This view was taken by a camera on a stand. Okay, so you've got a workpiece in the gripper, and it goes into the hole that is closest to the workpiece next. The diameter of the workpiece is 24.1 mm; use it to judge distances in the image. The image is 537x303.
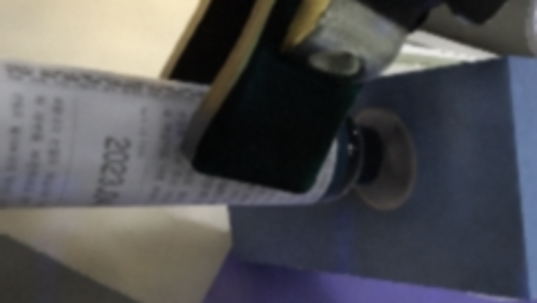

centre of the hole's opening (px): [379, 158]
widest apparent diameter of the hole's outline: 95 px
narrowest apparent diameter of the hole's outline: 64 px
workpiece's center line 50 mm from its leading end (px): [102, 139]
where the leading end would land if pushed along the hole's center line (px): [375, 154]
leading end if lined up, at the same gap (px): [369, 160]

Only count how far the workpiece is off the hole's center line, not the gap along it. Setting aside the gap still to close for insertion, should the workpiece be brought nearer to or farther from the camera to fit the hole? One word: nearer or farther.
nearer

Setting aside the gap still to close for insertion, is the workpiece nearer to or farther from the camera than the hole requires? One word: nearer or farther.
farther

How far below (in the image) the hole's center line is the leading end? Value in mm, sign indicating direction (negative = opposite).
-1.3

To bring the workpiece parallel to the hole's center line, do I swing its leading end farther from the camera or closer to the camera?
farther

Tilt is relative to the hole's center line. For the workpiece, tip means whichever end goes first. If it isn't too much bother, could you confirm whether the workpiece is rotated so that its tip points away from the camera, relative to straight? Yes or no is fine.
No

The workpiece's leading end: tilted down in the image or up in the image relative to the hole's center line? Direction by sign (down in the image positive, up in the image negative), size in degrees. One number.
10

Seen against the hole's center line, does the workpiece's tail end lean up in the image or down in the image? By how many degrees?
up, 10 degrees
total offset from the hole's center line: 1.9 mm
